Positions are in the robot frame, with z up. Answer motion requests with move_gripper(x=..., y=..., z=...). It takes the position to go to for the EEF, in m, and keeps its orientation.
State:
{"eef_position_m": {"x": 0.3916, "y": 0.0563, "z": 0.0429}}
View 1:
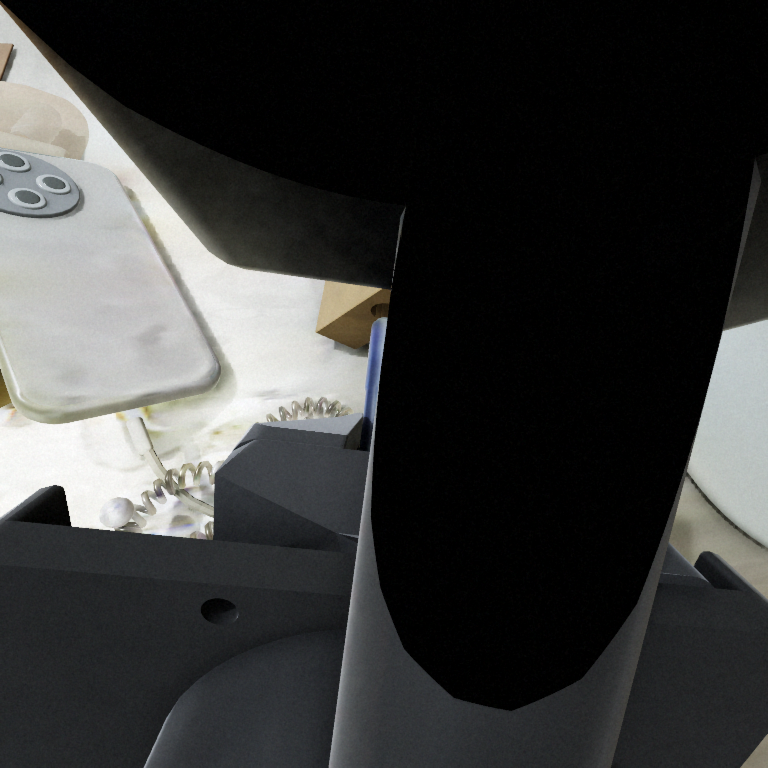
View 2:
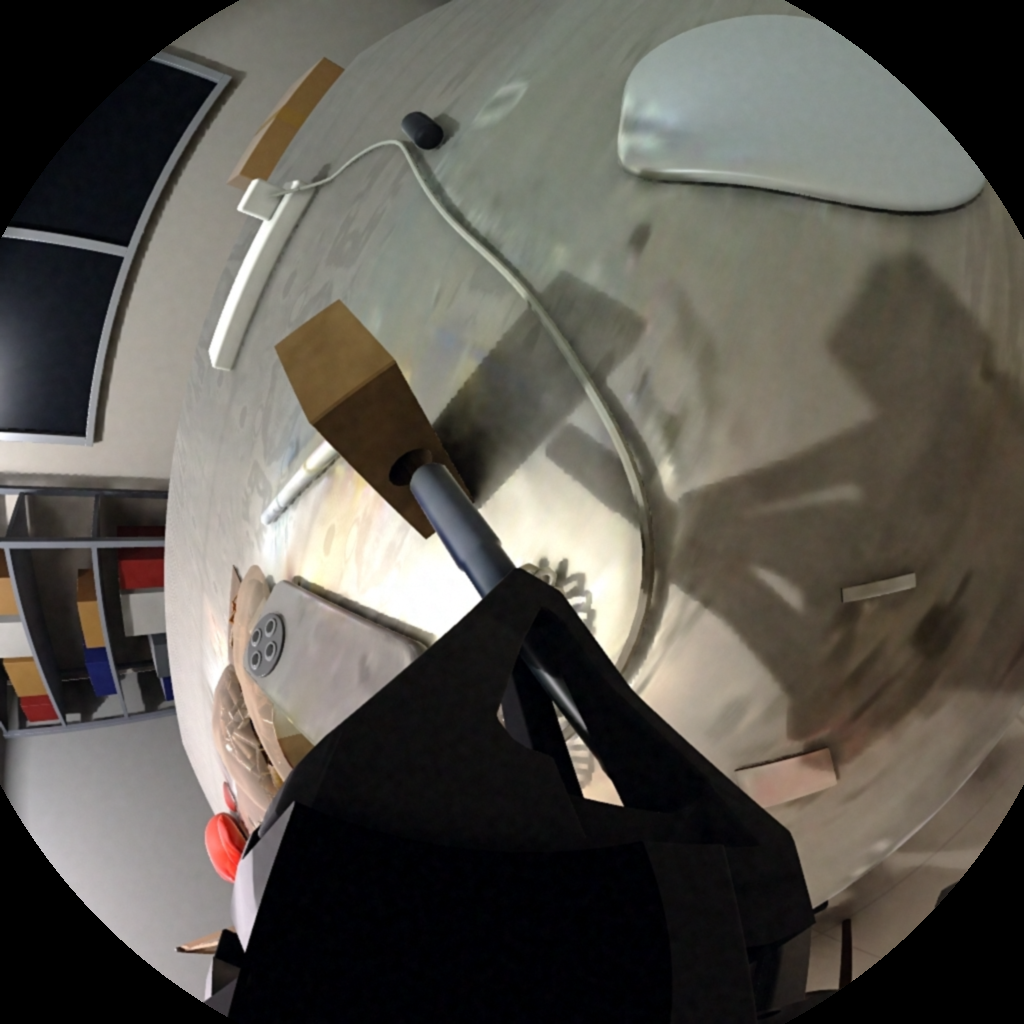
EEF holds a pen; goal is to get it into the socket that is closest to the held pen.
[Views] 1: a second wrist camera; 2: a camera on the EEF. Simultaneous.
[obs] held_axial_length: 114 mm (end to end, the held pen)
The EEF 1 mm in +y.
move_gripper(x=0.3916, y=0.0573, z=0.0429)
